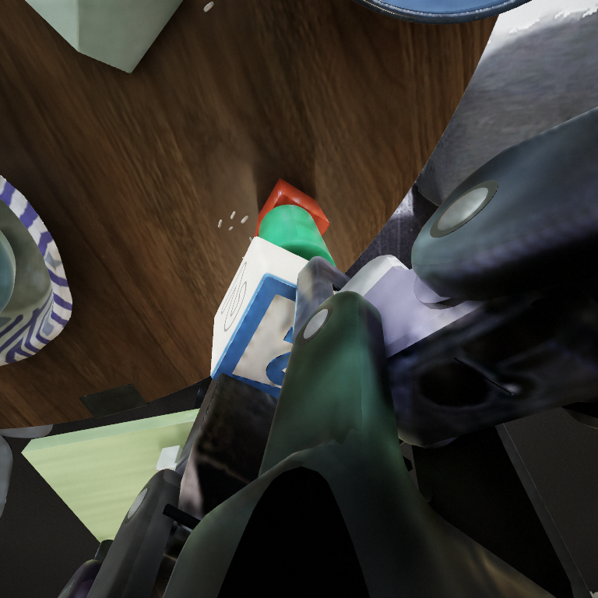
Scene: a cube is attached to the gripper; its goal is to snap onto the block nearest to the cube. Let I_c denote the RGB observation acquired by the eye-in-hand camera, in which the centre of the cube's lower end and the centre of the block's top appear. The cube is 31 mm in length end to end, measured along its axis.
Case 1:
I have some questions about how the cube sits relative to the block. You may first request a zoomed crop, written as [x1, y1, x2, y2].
[140, 170, 370, 400]
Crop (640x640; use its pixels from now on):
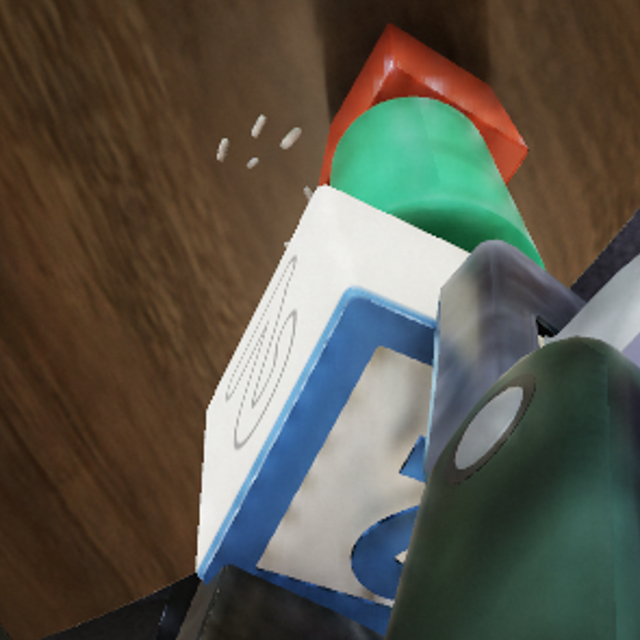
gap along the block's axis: 4.9 mm
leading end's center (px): (380, 350)

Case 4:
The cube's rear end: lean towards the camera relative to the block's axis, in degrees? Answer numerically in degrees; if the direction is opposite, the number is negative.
0

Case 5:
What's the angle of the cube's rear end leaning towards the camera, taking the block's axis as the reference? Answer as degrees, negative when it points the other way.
0

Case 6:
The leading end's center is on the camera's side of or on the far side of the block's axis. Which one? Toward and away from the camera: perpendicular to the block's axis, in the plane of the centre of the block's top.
far side

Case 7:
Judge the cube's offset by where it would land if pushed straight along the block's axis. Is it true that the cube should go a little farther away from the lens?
No
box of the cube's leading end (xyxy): [204, 179, 553, 491]
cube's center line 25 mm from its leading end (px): (416, 465)
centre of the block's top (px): (435, 316)
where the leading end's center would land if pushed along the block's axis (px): (380, 332)
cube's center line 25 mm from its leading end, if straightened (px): (382, 470)

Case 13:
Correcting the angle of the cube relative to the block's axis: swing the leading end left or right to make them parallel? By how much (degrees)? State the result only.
right, 7 degrees
